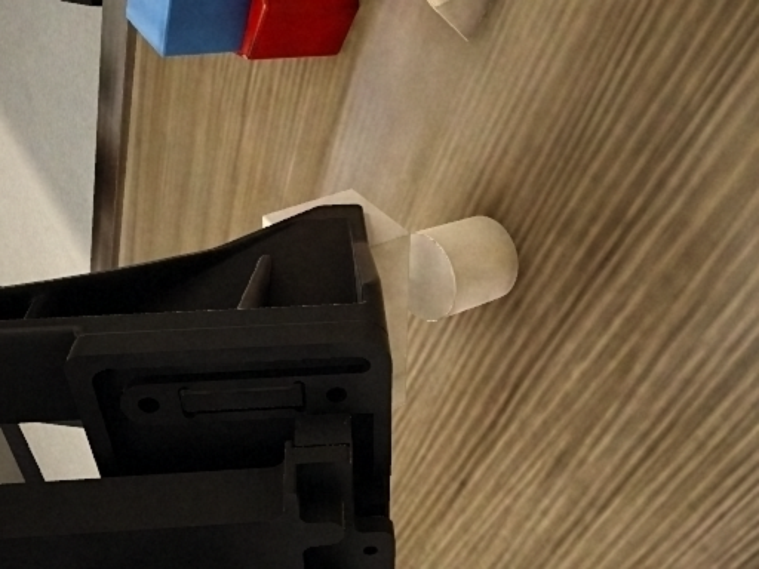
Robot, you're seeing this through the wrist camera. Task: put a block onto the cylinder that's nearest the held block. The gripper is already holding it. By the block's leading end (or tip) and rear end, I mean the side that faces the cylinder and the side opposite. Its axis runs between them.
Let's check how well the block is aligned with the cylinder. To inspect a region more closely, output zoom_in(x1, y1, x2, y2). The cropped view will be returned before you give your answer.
zoom_in(220, 160, 520, 460)
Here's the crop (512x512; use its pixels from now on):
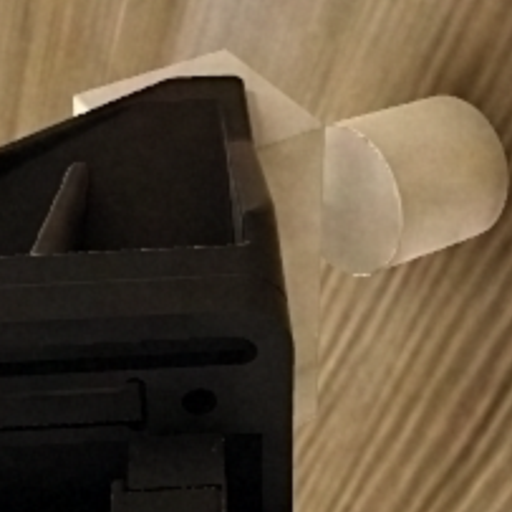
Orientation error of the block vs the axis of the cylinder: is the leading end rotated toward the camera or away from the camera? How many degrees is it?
Toward, 12 degrees
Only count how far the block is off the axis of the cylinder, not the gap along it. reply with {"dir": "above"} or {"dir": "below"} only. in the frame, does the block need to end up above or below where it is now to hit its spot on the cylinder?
{"dir": "above"}
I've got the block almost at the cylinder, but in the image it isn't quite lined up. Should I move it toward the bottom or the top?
top
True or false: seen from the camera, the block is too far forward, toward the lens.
True
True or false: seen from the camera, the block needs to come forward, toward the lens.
False
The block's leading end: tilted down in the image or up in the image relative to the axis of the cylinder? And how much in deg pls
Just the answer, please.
Up, 3 degrees
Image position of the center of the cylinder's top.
(343, 201)
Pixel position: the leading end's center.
(273, 239)
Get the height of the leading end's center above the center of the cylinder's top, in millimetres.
20 mm
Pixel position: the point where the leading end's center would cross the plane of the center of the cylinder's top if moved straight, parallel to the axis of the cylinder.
(355, 212)
